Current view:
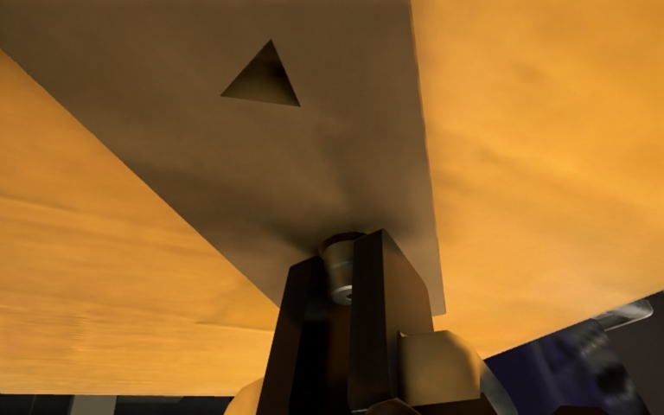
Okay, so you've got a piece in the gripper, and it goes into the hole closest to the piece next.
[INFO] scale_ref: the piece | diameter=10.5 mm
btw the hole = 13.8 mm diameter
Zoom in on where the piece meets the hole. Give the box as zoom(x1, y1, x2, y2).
zoom(260, 190, 400, 330)
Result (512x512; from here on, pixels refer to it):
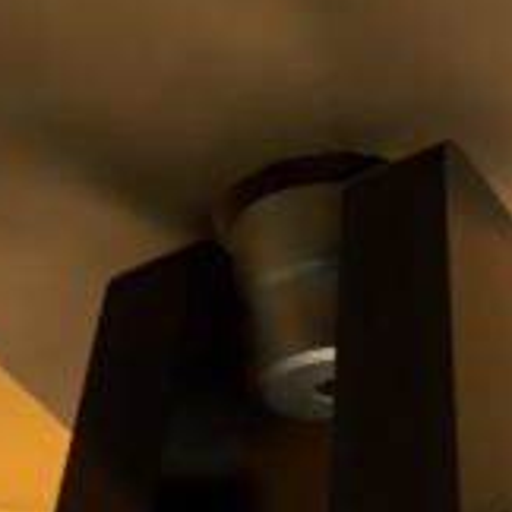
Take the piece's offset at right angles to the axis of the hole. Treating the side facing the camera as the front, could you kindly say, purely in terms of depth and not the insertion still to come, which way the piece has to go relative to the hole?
Toward the back
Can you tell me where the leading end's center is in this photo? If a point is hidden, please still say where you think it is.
[315, 225]
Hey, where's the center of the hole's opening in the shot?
[318, 209]
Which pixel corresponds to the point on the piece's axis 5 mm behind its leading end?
[325, 297]
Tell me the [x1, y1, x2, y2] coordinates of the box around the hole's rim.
[214, 152, 422, 259]
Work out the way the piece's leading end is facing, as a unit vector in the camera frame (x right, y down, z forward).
[-0.09, -0.80, 0.59]
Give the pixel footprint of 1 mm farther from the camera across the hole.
7.5
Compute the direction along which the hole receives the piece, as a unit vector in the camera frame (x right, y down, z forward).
[-0.11, -0.81, 0.58]
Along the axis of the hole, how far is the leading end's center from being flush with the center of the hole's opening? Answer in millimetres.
3.9 mm
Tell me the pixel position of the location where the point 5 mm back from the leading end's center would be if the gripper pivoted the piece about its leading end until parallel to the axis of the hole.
[326, 297]
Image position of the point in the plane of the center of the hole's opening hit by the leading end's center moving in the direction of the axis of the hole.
[307, 170]
